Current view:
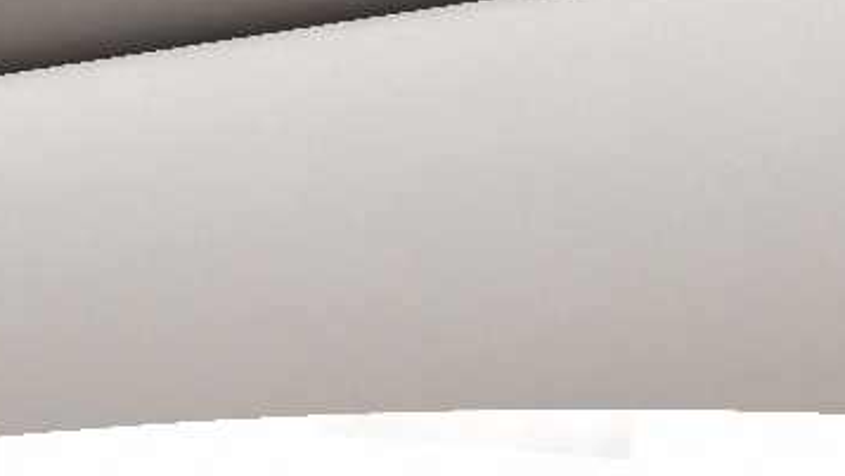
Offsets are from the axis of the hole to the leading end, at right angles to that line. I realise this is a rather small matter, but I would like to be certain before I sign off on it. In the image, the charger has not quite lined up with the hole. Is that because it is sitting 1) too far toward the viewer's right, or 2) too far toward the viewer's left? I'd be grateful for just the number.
2

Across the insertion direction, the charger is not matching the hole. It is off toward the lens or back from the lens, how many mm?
Toward the lens, 6 mm.

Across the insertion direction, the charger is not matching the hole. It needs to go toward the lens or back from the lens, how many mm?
Back from the lens, 6 mm.

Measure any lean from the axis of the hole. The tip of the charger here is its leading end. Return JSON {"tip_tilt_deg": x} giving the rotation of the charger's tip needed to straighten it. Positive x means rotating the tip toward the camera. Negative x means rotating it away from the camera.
{"tip_tilt_deg": -10}

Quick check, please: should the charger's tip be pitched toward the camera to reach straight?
No

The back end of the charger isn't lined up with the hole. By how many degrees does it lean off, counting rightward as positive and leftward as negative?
-7°

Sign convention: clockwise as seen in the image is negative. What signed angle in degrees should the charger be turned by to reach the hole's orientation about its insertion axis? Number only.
-14
